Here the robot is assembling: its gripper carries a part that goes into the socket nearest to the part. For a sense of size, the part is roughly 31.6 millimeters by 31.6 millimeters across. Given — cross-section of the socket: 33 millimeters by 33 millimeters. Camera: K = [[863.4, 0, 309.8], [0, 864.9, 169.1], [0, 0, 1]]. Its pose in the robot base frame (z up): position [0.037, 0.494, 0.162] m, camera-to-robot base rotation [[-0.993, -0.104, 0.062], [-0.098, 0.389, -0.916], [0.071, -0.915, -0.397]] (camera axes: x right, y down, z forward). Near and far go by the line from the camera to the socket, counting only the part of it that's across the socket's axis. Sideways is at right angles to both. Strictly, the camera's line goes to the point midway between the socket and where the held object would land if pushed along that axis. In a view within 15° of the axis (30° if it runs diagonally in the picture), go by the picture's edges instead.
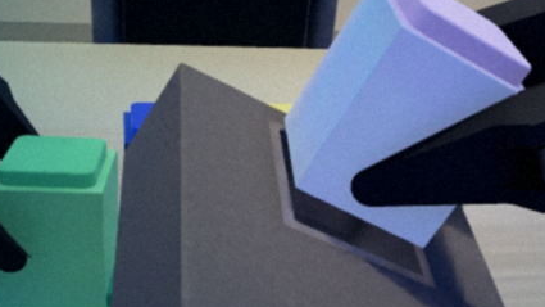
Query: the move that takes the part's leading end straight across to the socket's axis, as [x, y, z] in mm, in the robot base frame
[-1.9, 1.1, -1.2]
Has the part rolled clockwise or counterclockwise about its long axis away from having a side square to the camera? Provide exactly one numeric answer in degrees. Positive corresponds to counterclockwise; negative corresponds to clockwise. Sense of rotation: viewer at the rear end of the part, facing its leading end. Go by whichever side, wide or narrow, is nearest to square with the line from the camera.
23
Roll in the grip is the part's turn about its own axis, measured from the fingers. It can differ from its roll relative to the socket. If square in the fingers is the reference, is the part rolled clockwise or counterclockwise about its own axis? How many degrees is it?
1 degree clockwise
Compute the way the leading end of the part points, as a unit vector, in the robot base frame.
[0.46, 0.01, -0.89]
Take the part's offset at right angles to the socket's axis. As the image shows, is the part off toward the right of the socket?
No
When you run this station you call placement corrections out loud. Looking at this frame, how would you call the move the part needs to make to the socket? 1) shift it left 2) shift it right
2
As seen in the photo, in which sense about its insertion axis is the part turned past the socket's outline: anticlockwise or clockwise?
clockwise
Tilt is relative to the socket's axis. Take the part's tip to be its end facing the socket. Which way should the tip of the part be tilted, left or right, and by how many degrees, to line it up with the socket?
Left, 4 degrees
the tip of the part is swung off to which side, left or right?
right
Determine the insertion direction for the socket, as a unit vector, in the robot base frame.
[0.50, -0.07, -0.87]
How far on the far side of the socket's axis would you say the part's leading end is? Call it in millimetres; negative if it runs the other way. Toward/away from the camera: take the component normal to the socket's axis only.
0.6
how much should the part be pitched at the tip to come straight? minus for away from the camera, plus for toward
-4°
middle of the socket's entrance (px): (348, 200)
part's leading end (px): (350, 180)
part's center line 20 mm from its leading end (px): (401, 108)
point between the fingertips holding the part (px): (338, 148)
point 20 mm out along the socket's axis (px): (402, 133)
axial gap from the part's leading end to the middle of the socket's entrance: 3.6 mm
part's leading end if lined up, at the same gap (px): (358, 188)
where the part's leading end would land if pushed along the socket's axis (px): (341, 192)
